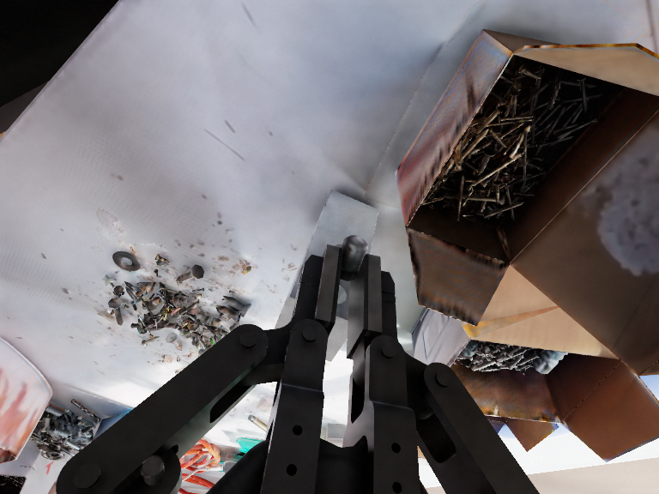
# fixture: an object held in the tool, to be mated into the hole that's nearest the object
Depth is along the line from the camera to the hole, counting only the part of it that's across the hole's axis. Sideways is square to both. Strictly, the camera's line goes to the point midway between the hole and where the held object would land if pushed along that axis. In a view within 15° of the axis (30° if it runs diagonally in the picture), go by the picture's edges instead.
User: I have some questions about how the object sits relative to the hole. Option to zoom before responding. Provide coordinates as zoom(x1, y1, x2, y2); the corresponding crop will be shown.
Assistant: zoom(280, 220, 390, 330)
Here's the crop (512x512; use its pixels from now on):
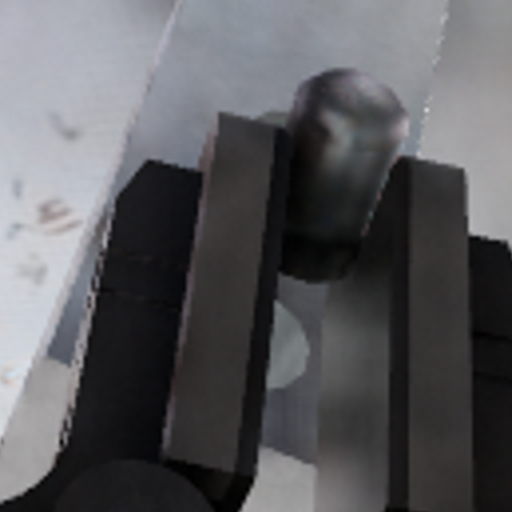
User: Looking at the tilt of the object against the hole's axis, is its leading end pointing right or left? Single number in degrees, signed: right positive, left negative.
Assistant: 7
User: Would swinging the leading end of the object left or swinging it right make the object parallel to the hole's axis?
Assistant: Left
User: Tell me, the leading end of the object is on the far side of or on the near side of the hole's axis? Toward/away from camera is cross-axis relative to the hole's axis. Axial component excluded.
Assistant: Near side
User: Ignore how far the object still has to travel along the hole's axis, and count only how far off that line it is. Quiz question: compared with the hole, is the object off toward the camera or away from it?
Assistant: Toward it
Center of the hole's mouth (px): (248, 336)
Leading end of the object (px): (303, 242)
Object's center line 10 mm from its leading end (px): (334, 159)
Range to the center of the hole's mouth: 17.5 cm
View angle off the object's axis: 50°
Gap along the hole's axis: 16.8 mm
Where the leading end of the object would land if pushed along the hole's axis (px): (240, 356)
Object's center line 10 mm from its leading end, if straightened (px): (345, 167)
